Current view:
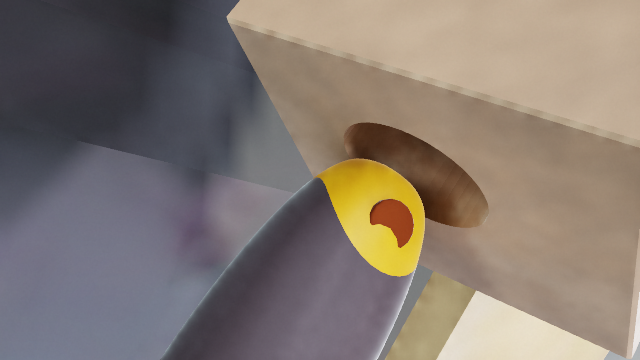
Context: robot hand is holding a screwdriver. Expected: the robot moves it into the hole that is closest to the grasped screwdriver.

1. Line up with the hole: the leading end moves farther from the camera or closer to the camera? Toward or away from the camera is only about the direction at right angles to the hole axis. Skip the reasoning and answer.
Closer

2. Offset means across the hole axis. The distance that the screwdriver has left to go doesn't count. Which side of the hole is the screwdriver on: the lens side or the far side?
the far side

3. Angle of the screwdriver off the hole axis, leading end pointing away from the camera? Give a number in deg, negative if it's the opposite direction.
-1

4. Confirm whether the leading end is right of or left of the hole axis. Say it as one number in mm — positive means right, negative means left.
-3.4

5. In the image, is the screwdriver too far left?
Yes
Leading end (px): [390, 178]
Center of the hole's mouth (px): [413, 177]
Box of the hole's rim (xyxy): [344, 122, 488, 227]
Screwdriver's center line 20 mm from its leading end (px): [330, 268]
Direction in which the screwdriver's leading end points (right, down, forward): [0.54, -0.78, 0.32]
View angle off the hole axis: 67°
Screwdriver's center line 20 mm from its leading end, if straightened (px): [330, 268]
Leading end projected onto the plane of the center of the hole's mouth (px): [391, 176]
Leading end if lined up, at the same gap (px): [412, 179]
